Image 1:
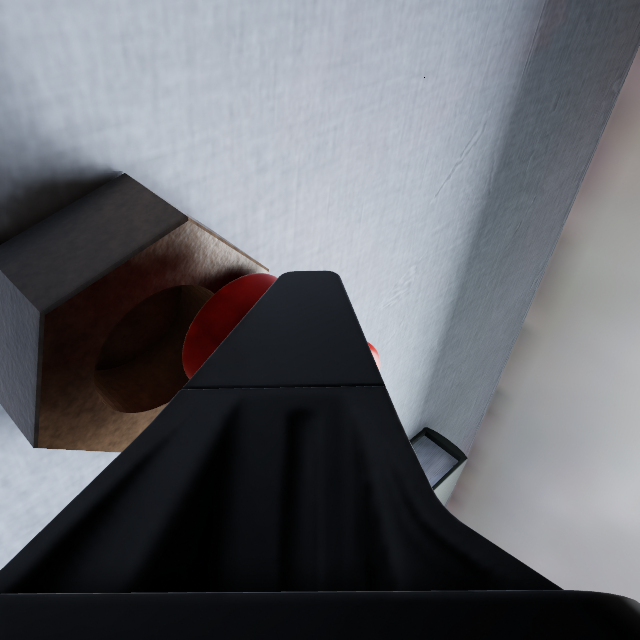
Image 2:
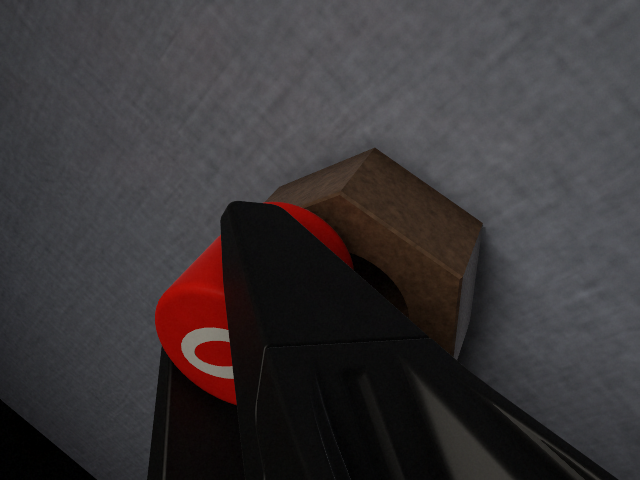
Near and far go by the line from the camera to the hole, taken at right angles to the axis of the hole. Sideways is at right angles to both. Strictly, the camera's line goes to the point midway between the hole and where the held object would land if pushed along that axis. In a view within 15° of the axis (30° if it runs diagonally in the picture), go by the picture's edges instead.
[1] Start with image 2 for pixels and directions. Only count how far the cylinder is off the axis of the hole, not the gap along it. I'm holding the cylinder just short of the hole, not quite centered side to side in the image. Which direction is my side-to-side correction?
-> Rightward.
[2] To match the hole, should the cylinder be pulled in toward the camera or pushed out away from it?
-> Pushed out
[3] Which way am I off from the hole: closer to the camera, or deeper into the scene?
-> Closer to the camera.
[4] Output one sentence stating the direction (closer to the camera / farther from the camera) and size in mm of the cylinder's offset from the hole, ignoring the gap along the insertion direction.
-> The cylinder is 5.8 mm closer to the camera.
